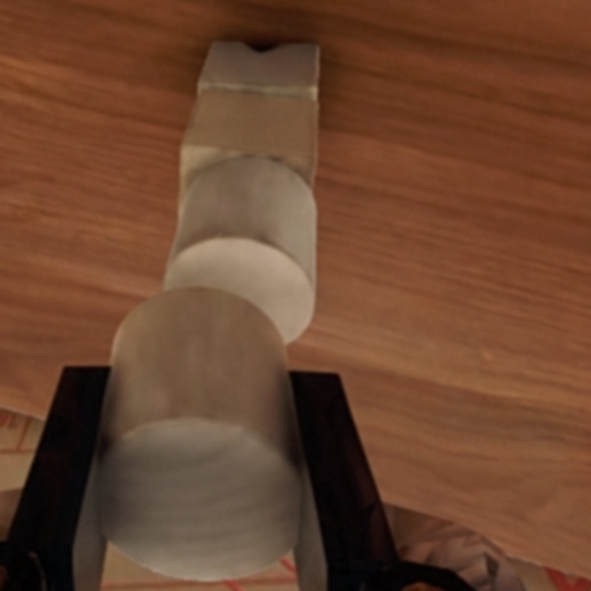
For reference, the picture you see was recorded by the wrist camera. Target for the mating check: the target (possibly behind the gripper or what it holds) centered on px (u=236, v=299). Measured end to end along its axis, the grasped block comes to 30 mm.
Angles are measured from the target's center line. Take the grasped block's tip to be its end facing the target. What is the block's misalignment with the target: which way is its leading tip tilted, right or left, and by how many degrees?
Left, 7.2 degrees
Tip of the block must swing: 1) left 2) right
2
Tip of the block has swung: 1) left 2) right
1
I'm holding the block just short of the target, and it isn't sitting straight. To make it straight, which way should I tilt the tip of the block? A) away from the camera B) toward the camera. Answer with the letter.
B
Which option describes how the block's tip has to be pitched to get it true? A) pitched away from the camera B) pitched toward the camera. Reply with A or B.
B
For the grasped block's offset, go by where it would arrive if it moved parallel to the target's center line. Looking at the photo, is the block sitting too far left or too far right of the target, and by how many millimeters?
Too far left, 4.6 mm
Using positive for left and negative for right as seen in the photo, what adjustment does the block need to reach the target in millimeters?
-4.6 mm
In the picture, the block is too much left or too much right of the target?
Too much left
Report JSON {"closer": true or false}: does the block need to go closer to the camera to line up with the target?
{"closer": false}
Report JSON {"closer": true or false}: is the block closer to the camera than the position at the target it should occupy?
{"closer": true}
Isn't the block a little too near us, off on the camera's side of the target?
Yes
